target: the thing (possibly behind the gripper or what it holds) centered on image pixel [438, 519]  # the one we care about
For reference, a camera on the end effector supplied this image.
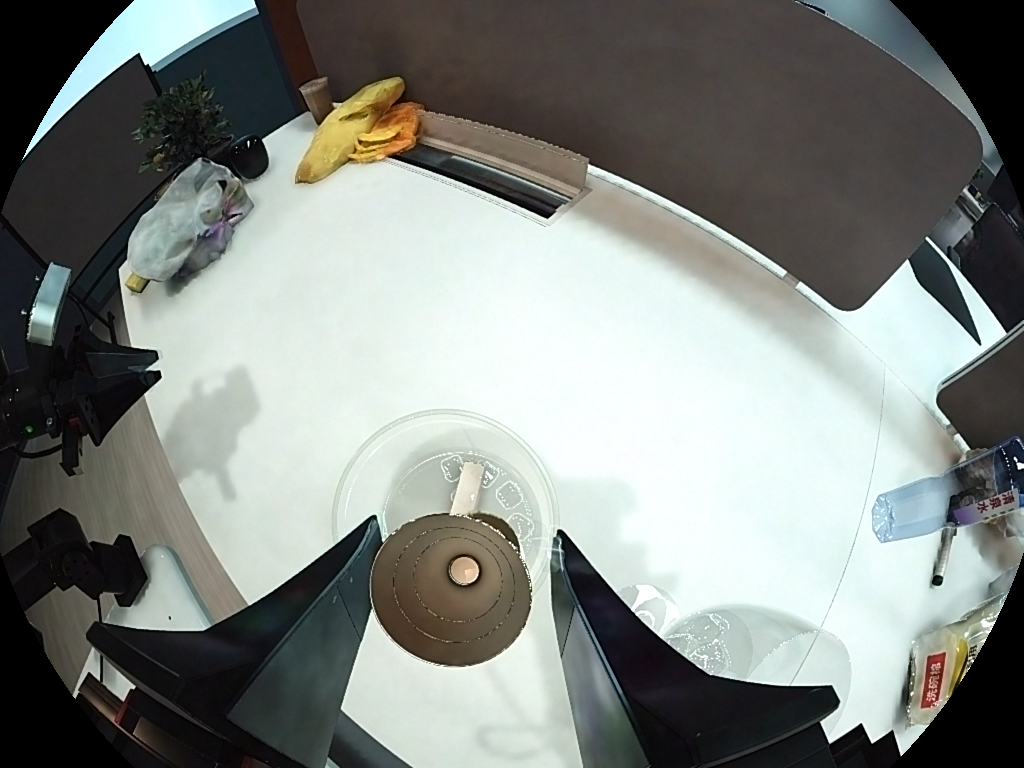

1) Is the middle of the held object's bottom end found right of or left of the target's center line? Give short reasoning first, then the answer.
Leading end at (475, 553), target at (438, 519)
Gap along the axis ≈ 10.8 mm
Pushed straight in, it lands at (478, 553)
Its miss has a component of 41.0 px right
Scale that way ≈ 1.58 px/mm
Offset = 41.0 / 1.58 = 25.9 mm
Final answer: right
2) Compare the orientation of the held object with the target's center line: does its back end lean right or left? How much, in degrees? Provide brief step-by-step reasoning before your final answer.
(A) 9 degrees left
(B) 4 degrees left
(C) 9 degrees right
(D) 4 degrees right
Leading end at (475, 553)
50 mm back along its center line: (469, 562)
If it were straight, that would be at (462, 554)
The difference has a component of 7.2 px right
At about 2.17 px/mm, that's 7.2 / 2.17 = 3.3 mm
Its back end leans asin(3.3 / 50) = 4° that way, so its leading end points left
Final answer: D
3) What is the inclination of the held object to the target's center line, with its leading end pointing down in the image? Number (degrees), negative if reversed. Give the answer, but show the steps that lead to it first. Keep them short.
Leading end at (475, 553)
50 mm back along its center line: (469, 562)
If it were straight, that would be at (462, 554)
The difference has a component of 8.1 px down in the image
At about 2.12 px/mm, that's 8.1 / 2.12 = 3.8 mm
Its back end leans asin(3.8 / 50) = 4° that way, so its leading end points up in the image
Final answer: -4
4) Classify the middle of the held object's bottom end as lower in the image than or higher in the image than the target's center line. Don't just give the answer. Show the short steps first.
Leading end at (475, 553), target at (438, 519)
Gap along the axis ≈ 10.8 mm
Pushed straight in, it lands at (478, 553)
Its miss has a component of 32.0 px down in the image
Scale that way ≈ 1.56 px/mm
Offset = 32.0 / 1.56 = 20.5 mm
Final answer: lower
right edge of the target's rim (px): (553, 520)
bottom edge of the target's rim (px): (435, 630)
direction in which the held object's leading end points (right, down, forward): [-0.04, 0.36, 0.93]
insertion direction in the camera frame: [0.03, 0.43, 0.90]
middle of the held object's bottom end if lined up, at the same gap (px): (434, 518)
